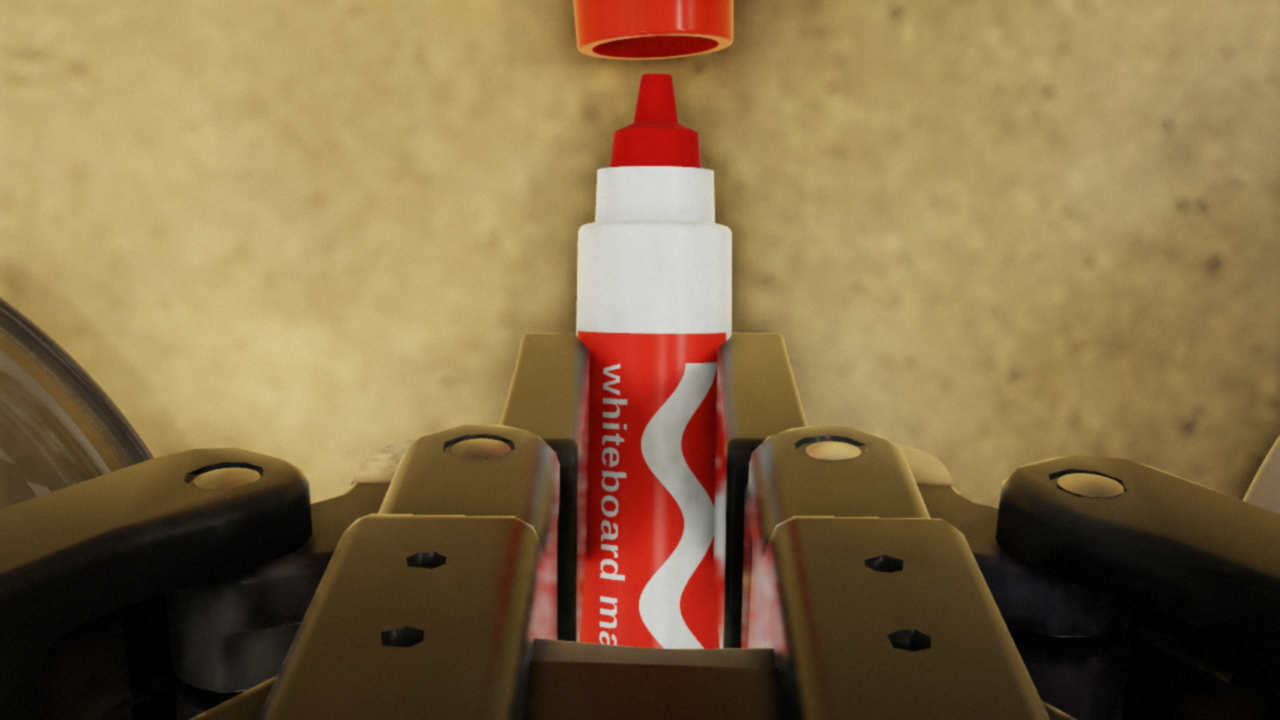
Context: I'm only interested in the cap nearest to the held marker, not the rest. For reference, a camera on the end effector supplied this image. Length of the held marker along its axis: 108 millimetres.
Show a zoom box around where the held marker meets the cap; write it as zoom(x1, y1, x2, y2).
zoom(310, 0, 830, 520)
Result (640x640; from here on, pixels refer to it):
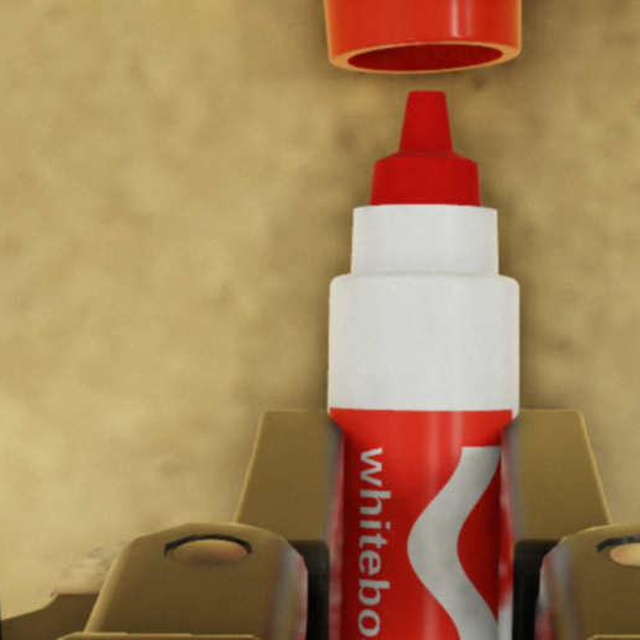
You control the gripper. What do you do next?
Tilt the held marker's rear end 3 degrees right, pivoting on its leading end. Then push it straight in.
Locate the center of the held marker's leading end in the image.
(426, 93)
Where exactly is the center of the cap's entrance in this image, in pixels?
(425, 57)
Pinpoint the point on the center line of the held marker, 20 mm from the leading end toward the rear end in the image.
(424, 326)
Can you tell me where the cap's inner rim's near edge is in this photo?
(424, 44)
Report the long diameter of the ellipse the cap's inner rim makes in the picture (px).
157
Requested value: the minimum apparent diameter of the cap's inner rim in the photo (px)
26
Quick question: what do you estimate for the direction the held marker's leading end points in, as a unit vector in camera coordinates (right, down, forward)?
[0.01, -1.00, -0.05]
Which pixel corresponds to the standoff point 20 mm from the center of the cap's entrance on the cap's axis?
(435, 292)
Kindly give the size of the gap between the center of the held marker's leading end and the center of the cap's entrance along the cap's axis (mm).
2.9
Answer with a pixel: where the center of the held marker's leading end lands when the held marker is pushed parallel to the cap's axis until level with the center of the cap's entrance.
(425, 59)
